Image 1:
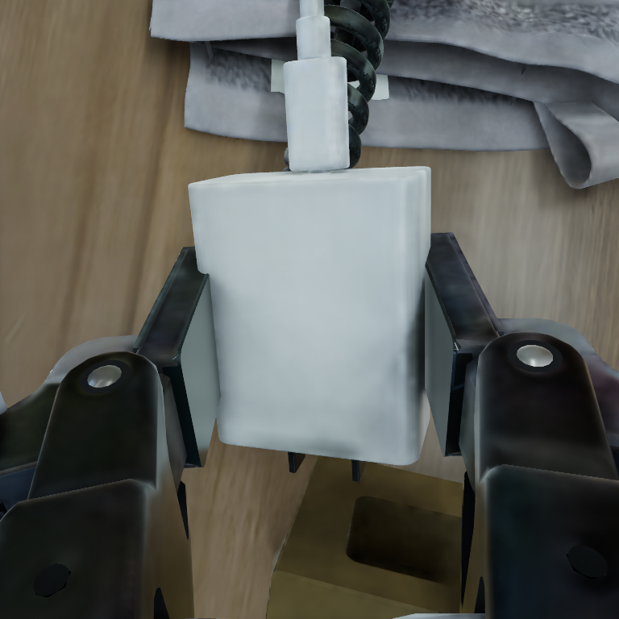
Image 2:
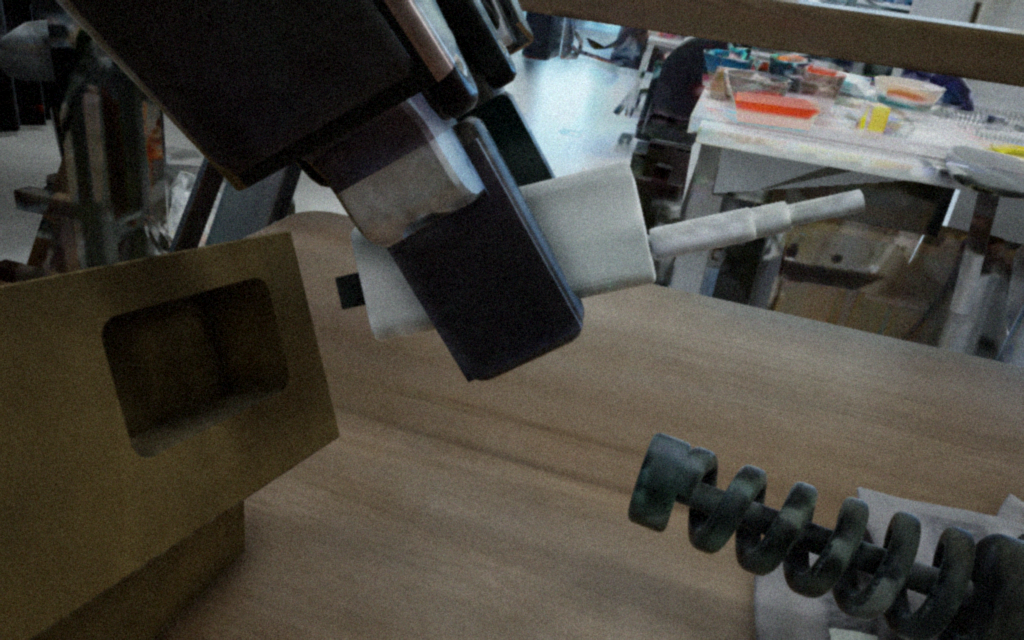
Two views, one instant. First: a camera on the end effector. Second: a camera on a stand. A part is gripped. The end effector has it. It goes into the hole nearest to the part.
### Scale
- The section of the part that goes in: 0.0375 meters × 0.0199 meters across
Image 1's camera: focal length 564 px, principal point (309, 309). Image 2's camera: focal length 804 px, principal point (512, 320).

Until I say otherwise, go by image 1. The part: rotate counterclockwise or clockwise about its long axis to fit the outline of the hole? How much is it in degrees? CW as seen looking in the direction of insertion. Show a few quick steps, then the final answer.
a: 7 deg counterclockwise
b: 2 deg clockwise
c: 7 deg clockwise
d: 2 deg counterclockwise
Across its leading end, its midline runs from (294, 464) to (363, 473)
Matched to the hole, that would run from (293, 466) to (363, 471)
So it's rolled about 7° clockwise
Answer: a
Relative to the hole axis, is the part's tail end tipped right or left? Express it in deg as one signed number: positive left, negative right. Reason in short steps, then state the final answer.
Leading end at (328, 469)
50 mm back along its center line: (312, 211)
If it were straight, that would be at (369, 212)
The difference has a component of 53.7 px left
At about 5.82 px/mm, that's 53.7 / 5.82 = 9.2 mm
Its tail end leans asin(9.2 / 50) = 11° that way, so its leading end points right
Answer: 11
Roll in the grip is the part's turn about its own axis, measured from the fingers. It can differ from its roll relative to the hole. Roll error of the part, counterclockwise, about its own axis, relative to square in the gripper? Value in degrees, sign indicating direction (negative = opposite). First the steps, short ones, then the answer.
Across its leading end, its midline runs from (294, 464) to (363, 473)
Square in the fingers, that would run from (292, 470) to (364, 467)
So it's rolled about 17° clockwise
Answer: -17
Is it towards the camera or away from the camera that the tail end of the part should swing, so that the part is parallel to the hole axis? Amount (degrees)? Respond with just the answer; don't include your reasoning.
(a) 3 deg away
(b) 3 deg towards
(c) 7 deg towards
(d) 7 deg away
a
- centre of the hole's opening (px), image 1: (446, 546)
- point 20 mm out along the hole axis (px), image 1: (466, 459)
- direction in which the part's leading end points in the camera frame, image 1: [0.06, 0.95, 0.29]
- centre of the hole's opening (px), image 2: (208, 358)
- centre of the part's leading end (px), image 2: (352, 292)
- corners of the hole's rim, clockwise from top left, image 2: (95, 320), (265, 274), (293, 386), (136, 464)
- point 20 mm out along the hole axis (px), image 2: (307, 344)
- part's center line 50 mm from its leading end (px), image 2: (610, 232)
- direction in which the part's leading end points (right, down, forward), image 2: [-0.96, 0.21, 0.19]
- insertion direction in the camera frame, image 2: [-0.92, 0.13, 0.36]
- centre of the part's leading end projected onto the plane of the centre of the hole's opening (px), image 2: (291, 302)
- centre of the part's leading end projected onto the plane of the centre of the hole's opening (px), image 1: (318, 529)
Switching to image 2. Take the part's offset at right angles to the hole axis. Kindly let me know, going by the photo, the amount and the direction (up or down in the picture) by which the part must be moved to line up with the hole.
Down, 7.7 mm
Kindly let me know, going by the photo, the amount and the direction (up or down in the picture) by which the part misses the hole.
Up, 7.7 mm
